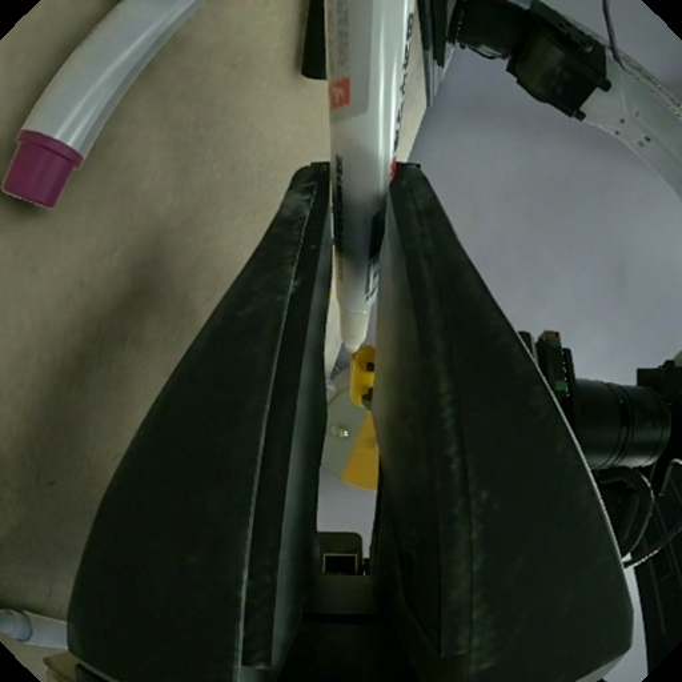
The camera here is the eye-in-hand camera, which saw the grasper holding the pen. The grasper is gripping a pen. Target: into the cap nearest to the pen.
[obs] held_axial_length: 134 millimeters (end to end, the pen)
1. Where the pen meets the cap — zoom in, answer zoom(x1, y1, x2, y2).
zoom(300, 260, 440, 400)
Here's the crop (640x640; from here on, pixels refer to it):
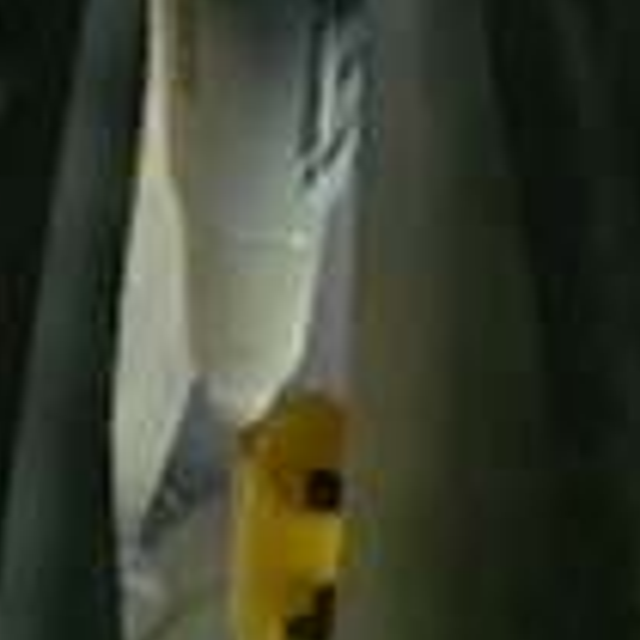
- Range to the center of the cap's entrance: 10.8 cm
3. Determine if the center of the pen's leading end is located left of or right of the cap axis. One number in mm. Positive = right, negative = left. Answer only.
-6.3
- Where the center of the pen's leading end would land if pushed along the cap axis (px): (238, 429)
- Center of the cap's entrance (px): (320, 454)
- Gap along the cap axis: 0.8 mm
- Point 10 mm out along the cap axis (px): (330, 396)
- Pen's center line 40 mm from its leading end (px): (259, 90)
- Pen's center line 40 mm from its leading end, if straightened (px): (252, 91)
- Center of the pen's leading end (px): (238, 425)
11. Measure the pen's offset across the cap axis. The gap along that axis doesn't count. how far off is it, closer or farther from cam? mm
farther, 1.4 mm
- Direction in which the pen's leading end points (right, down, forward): [0.00, 0.46, 0.89]
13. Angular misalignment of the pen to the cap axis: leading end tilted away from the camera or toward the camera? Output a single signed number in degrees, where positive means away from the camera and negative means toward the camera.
0
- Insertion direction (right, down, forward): [0.01, 0.45, 0.89]
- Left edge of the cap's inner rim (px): (257, 448)
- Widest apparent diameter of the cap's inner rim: 124 px
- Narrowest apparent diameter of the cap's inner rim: 113 px
